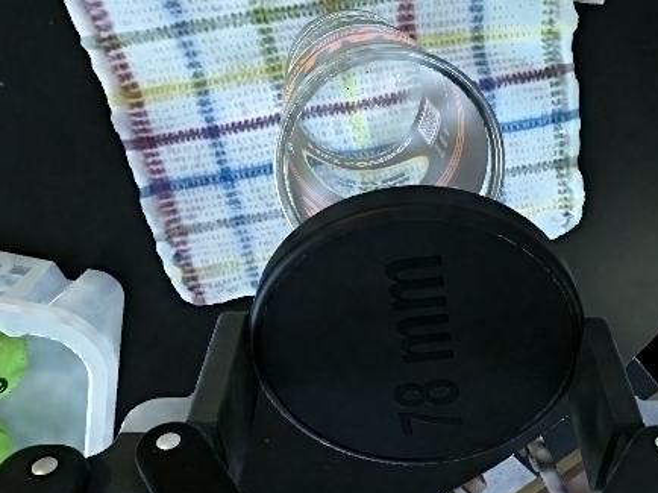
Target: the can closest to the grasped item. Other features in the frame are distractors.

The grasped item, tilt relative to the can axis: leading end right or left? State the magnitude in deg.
right, 10 deg

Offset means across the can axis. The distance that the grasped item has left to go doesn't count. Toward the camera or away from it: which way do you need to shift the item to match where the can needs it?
Toward

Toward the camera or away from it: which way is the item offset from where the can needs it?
Away

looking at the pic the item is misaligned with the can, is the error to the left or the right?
to the left

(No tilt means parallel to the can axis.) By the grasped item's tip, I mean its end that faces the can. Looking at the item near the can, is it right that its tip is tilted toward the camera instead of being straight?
Yes

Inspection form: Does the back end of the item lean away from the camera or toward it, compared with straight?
The back end leans 7° away from the camera.
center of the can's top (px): (393, 174)
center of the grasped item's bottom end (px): (418, 333)
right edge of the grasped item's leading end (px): (577, 293)
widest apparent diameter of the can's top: 236 px
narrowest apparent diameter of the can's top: 229 px
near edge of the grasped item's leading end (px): (358, 192)
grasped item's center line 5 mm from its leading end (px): (418, 346)
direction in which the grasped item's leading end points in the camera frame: [-0.04, -0.66, 0.75]
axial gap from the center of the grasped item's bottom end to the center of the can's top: 72.3 mm
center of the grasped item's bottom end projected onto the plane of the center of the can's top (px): (385, 231)
